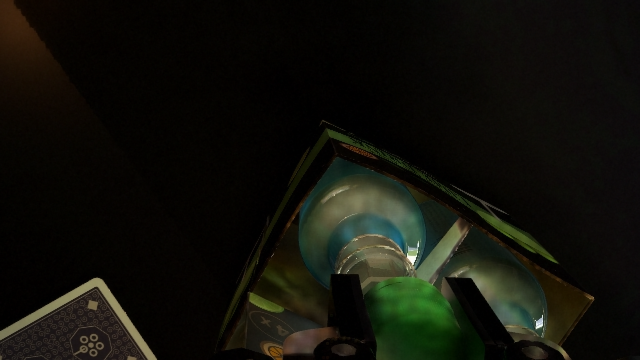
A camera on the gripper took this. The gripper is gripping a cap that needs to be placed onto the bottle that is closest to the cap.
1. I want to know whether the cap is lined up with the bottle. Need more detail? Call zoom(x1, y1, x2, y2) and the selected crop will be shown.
zoom(260, 160, 460, 360)
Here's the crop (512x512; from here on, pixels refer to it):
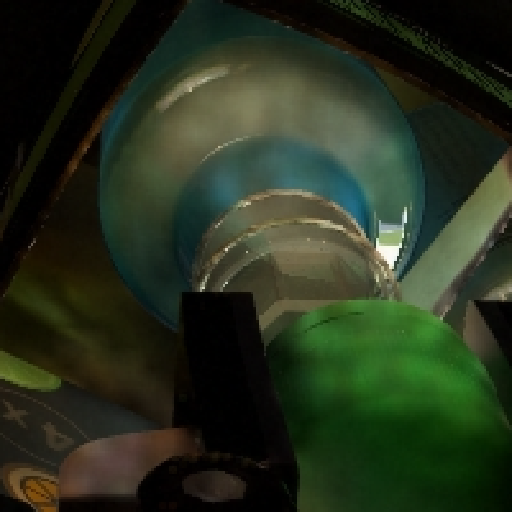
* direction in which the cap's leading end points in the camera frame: [-0.04, -0.29, 0.96]
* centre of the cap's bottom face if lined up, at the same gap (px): [323, 423]
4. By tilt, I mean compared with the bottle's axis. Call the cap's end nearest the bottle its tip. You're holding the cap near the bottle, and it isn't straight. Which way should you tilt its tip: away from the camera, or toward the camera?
away
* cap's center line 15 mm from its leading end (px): [389, 490]
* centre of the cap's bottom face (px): [362, 409]
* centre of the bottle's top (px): [312, 384]
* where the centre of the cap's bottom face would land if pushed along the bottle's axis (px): [349, 370]
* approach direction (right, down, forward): [-0.02, -0.21, 0.98]
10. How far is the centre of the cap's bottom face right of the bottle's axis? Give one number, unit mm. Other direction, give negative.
4.2
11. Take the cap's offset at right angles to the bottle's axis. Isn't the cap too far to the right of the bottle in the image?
Yes
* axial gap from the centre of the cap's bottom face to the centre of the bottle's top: 9.7 mm
